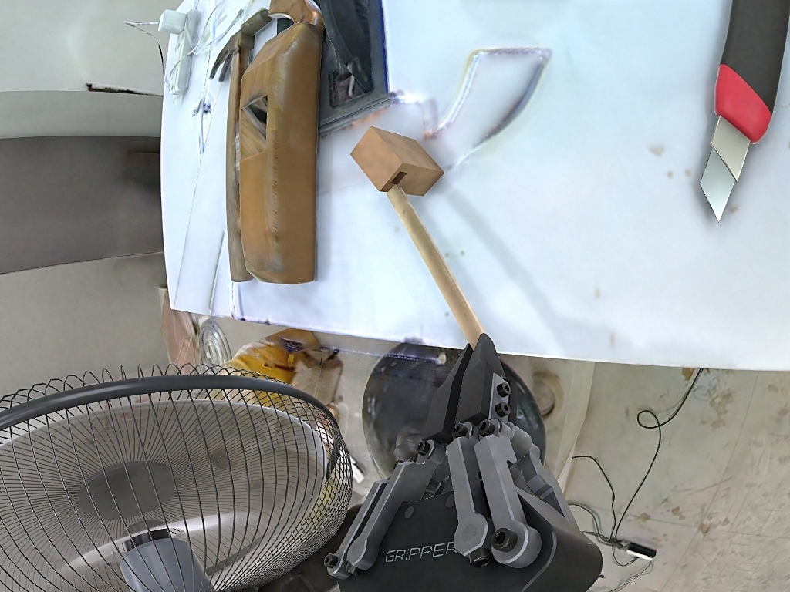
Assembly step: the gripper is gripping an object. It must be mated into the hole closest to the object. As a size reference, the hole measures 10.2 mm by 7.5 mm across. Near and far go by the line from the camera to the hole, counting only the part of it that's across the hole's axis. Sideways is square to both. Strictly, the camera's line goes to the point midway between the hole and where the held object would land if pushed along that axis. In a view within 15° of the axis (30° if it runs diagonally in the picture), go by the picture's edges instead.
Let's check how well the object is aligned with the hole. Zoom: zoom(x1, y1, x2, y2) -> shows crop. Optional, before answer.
zoom(330, 130, 430, 230)
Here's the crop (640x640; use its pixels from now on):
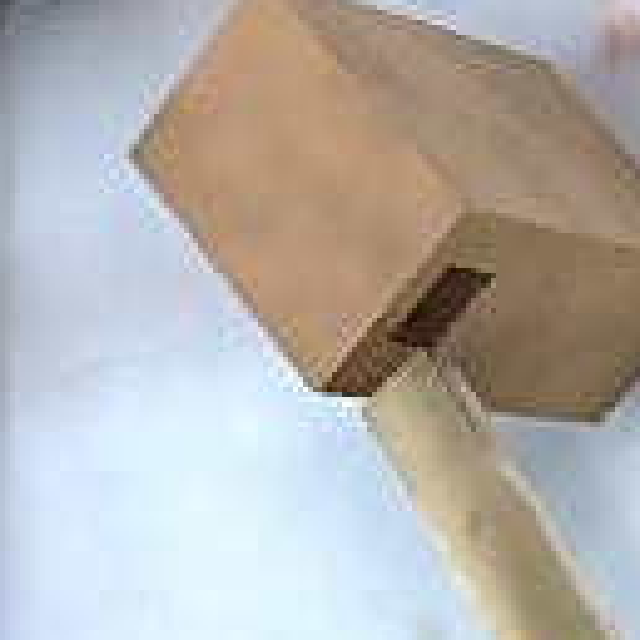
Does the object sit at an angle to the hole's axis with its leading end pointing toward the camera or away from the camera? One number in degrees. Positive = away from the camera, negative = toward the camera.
7.9
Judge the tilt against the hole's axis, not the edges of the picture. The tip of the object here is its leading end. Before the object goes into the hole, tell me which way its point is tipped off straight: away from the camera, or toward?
Away
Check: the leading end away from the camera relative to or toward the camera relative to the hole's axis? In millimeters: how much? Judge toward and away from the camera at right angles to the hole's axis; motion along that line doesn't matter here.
Away, 1.4 mm
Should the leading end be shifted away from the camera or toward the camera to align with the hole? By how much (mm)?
Toward, 1.4 mm
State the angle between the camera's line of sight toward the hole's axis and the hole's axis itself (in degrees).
60.8°
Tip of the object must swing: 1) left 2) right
1
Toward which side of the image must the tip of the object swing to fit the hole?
Left
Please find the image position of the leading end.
[407, 386]
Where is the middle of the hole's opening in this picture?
[440, 307]
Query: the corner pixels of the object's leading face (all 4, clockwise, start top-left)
[355, 408], [421, 346], [459, 365], [394, 425]
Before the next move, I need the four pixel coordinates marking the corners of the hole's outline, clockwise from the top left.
[449, 263], [496, 272], [431, 350], [383, 343]
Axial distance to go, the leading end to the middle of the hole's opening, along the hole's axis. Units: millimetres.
3.7 mm
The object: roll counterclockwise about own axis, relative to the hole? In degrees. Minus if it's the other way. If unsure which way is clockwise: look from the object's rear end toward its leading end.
-8.2
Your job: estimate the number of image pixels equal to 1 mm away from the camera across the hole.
5.2
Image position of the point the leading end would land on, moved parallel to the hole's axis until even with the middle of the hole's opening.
[386, 359]
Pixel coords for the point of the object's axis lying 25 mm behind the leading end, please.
[525, 585]
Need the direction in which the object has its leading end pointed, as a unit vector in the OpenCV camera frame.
[-0.41, -0.83, 0.37]
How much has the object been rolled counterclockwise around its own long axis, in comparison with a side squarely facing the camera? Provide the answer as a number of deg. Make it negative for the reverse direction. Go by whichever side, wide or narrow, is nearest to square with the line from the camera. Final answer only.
21.1
